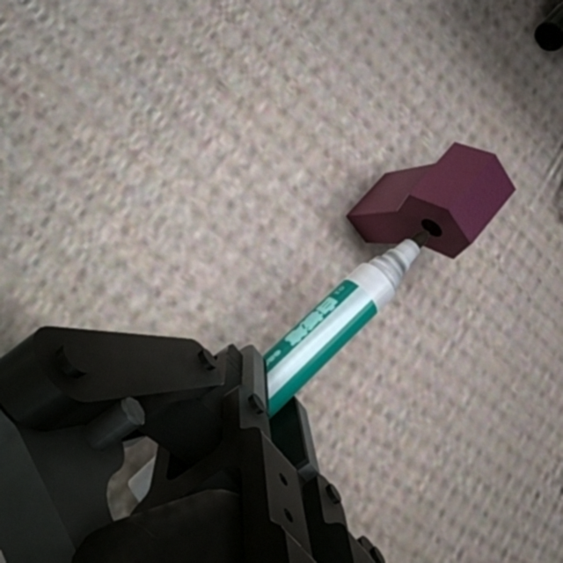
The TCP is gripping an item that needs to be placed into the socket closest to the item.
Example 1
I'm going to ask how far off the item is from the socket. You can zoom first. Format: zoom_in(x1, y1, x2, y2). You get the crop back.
zoom_in(360, 210, 460, 310)
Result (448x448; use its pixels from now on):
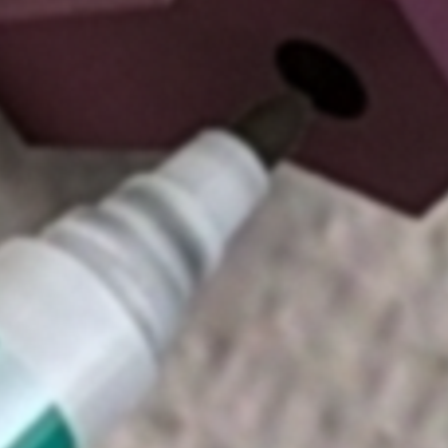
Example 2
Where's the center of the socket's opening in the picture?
(320, 79)
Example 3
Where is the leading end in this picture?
(302, 98)
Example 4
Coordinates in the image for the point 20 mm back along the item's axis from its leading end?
(135, 259)
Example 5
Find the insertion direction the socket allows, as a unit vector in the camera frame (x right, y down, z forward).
[0.65, -0.71, 0.28]
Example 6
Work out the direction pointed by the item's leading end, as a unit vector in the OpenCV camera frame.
[0.72, -0.64, 0.27]
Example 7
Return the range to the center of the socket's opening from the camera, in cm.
20.3 cm
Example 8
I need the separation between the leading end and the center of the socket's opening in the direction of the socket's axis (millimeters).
2.7
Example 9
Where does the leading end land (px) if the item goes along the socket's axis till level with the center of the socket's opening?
(321, 75)
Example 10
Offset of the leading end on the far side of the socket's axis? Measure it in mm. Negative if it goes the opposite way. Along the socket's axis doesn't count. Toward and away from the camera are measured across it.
-0.5
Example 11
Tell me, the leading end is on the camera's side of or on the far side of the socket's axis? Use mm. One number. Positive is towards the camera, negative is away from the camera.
0.5
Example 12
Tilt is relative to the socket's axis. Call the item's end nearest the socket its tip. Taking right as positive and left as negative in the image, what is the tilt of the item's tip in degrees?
5°
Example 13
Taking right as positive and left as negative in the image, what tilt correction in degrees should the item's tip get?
-5°
